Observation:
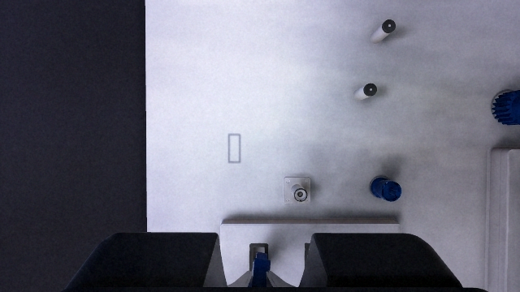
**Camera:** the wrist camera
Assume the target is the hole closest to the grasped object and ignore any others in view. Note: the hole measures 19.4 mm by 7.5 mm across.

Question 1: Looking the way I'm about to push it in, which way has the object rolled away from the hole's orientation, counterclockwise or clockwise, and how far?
Clockwise, 10.1°.
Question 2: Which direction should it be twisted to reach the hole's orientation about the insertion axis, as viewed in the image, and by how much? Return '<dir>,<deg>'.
counterclockwise,10.1
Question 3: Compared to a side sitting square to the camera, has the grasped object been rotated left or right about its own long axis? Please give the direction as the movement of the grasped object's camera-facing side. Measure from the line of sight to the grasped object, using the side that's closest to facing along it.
Right
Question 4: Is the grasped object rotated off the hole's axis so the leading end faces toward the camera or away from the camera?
Toward
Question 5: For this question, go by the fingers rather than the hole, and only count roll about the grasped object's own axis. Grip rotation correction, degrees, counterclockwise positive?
+10.1°
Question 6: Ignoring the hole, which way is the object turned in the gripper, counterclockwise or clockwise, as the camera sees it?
It's turned clockwise in the gripper.
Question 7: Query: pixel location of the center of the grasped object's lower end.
(259, 266)
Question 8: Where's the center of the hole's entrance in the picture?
(258, 261)
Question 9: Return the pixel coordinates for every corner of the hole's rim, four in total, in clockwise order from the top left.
(253, 247), (264, 247), (264, 276), (252, 276)
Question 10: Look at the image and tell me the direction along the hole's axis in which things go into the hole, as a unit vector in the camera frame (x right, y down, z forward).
[-0.01, -0.02, 1.00]
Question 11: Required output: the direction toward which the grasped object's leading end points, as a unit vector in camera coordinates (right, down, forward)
[0.00, -0.12, 0.99]
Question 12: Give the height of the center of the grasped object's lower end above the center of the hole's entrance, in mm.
7
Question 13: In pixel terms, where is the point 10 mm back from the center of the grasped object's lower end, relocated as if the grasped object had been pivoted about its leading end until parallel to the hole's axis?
(259, 274)
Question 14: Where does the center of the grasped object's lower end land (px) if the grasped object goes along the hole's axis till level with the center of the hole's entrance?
(259, 261)
